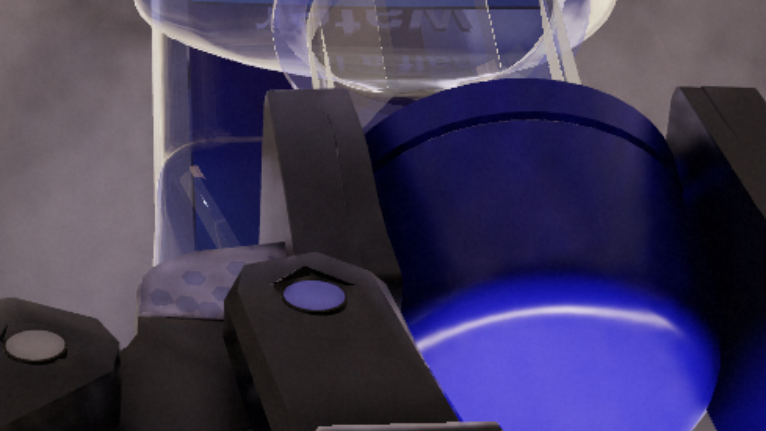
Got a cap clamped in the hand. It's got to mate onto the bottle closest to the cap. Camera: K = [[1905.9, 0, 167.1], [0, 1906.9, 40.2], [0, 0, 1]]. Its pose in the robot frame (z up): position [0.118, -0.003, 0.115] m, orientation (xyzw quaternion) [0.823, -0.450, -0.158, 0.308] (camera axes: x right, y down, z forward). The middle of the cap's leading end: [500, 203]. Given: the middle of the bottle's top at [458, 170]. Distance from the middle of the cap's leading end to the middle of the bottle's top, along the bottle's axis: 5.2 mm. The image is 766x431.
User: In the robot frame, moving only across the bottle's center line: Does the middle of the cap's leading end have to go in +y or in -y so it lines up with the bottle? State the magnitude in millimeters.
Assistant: +y, 2.1 mm

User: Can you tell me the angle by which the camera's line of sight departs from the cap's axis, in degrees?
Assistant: 49°

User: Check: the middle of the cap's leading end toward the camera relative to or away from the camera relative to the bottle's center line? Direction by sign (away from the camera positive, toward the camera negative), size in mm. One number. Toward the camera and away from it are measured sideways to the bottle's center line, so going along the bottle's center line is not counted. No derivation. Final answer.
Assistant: 0.0

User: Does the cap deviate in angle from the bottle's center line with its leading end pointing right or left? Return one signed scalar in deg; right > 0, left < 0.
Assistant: 1

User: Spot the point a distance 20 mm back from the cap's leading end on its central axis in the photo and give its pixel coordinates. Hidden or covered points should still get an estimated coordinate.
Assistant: [532, 383]

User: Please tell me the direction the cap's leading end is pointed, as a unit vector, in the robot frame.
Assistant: [0.04, 0.01, -1.00]

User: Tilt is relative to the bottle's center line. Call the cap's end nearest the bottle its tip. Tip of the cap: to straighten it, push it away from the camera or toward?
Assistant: Away

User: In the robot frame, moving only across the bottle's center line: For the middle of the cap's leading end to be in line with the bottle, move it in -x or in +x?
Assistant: -x

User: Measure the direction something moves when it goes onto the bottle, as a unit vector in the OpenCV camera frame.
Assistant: [-0.02, -0.65, 0.76]

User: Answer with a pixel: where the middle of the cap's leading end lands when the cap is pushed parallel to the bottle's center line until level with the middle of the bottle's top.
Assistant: [492, 163]

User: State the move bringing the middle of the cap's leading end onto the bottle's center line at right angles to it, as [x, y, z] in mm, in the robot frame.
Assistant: [-2.3, 2.1, 0.0]

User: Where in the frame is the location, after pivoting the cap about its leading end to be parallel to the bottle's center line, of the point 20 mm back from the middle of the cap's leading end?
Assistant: [537, 377]

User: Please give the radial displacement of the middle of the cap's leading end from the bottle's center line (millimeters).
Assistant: 3.1 mm
